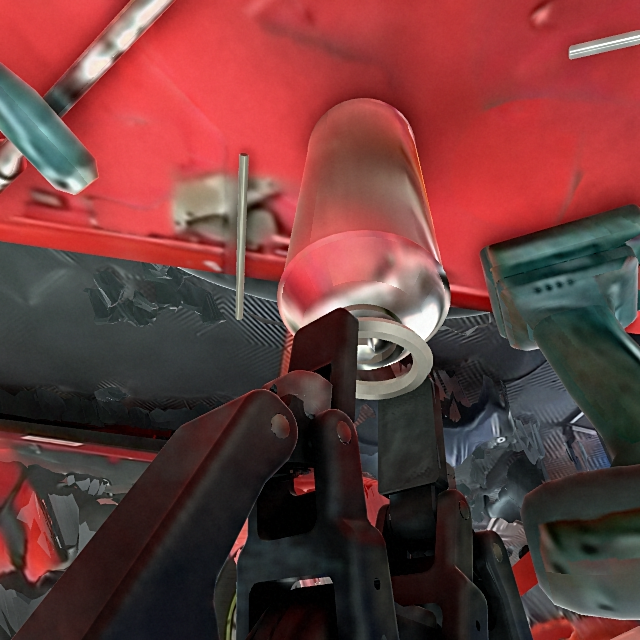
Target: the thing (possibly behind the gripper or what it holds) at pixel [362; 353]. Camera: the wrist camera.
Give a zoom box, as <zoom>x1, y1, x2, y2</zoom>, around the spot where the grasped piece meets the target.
<zoom>270, 260, 480, 470</zoom>
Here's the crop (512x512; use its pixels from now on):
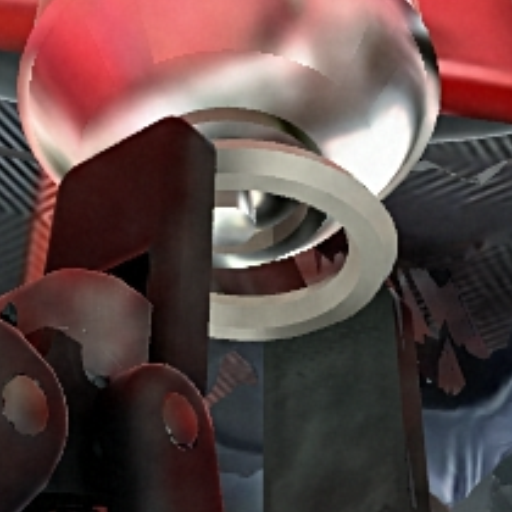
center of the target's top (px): (226, 227)
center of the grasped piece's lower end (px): (242, 231)
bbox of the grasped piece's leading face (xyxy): [99, 135, 390, 311]
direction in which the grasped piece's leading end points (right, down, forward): [0.10, -0.75, 0.65]
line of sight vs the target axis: 46°
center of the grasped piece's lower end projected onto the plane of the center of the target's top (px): (242, 216)
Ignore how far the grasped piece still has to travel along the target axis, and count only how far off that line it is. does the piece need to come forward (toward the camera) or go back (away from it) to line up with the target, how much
back, 2 mm
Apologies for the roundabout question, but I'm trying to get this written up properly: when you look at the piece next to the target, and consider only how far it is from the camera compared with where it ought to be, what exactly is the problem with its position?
It's too close to the camera
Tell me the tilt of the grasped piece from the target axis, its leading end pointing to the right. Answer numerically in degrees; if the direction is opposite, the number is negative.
3
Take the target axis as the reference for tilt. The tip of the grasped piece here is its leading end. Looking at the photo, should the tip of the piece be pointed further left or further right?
It should be pointed further left.
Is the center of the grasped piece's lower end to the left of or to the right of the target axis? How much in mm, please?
right, 2 mm
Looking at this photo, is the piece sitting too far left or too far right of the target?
It's sitting too far right.
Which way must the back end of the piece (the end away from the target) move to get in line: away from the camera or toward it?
Toward it
